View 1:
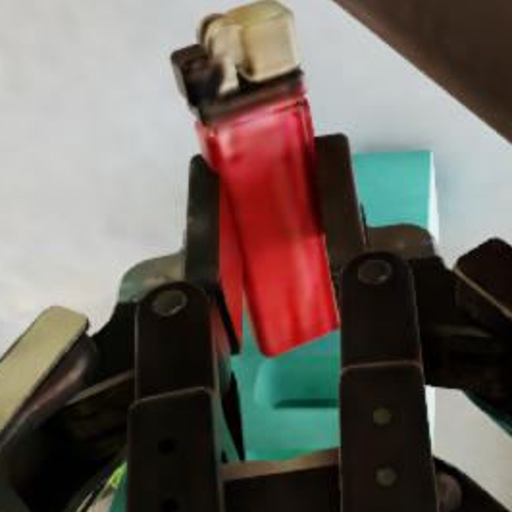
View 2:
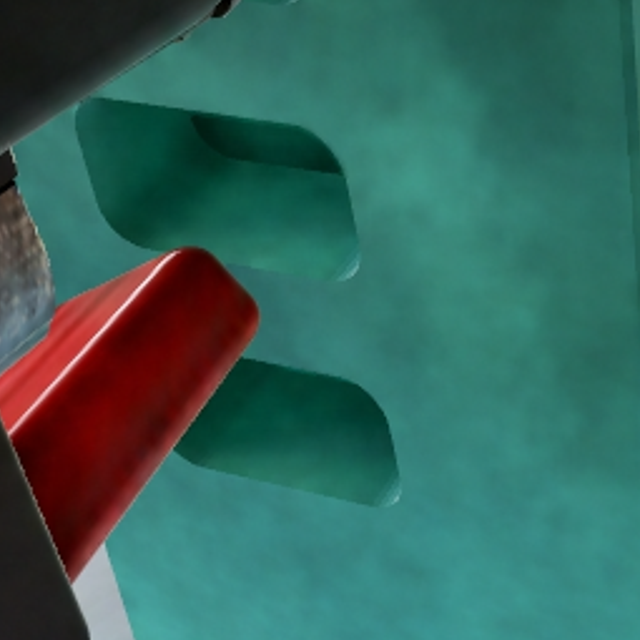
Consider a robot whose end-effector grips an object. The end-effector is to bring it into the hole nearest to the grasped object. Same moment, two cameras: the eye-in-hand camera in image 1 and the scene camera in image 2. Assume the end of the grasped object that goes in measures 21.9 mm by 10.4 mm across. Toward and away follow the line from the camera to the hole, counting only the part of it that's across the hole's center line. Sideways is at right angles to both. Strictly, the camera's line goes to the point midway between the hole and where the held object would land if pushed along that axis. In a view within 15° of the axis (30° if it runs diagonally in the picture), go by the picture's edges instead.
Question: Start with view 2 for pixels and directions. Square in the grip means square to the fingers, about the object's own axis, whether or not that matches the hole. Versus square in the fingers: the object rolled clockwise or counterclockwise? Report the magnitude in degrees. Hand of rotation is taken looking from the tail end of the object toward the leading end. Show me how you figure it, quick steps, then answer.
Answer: Across its leading end, its midline runs from (130, 264) to (201, 342)
Square in the fingers, that would run from (144, 261) to (187, 344)
So it's rolled about 21° counterclockwise
Answer: counterclockwise, 21°

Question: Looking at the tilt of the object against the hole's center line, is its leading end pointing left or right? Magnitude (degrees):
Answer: left, 4°

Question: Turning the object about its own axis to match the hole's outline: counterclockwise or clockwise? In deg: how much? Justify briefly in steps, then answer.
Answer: Across its leading end, its midline runs from (130, 264) to (201, 342)
Matched to the hole, that would run from (152, 261) to (178, 344)
So it's rolled about 32° counterclockwise
Answer: clockwise, 32°

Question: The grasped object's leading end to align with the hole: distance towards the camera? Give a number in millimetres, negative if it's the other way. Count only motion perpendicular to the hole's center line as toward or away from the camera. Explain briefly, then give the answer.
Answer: View 2: leading end at (166, 303), hole at (214, 189)
View 1: leading end at (300, 336), hole at (312, 381)
Let g be the gap along the axis, d the offset away from view 2's camera, and s the offset to the right in view 2
s ≈ 3.8 mm
In view 2 it looks 9.6 mm out along the axis: 0.74 g + 0.67 d - 0.01 s = 9.6
In view 1 it looks -0.2 mm across the axis (right is positive): 0.88 d - 0.47 s = -0.2
Solving: g = 11.4 mm, d = 1.8 mm
Answer: 1.8

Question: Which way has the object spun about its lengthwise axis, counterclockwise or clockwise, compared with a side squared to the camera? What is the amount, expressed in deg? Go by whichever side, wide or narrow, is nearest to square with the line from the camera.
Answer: clockwise, 17°
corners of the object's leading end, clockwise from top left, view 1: (252, 342), (331, 308), (347, 329), (266, 365)
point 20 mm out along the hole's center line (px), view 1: (297, 322)
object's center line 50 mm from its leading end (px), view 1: (252, 151)
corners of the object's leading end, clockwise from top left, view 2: (60, 299), (207, 226), (279, 308), (129, 373)
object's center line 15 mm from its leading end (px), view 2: (65, 431)
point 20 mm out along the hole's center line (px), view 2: (80, 325)
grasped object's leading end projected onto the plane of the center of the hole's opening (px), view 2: (236, 227)
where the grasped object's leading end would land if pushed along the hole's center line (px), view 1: (308, 369)
